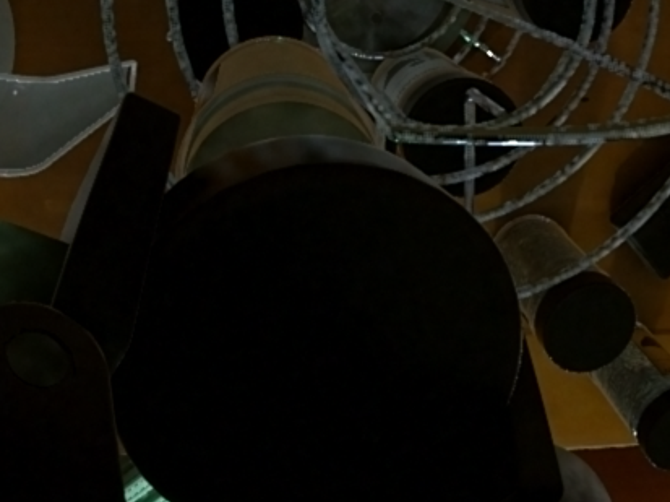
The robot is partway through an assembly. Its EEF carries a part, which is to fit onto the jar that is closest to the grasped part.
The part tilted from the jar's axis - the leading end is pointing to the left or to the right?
left
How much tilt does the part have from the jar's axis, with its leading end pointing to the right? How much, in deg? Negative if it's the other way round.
-7
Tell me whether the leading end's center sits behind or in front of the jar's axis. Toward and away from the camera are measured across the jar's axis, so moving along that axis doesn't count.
in front
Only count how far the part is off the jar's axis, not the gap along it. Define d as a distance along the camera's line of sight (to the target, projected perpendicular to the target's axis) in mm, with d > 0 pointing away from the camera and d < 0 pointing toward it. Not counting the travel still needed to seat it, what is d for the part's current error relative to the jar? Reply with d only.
-5.6
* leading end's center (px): (301, 325)
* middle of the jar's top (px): (283, 185)
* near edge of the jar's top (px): (271, 95)
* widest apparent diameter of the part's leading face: 380 px
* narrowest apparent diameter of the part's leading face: 340 px
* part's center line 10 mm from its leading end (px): (319, 366)
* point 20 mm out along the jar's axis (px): (287, 219)
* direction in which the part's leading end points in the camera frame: [-0.27, -0.36, 0.89]
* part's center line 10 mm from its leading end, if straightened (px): (307, 369)
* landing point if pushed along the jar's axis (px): (279, 159)
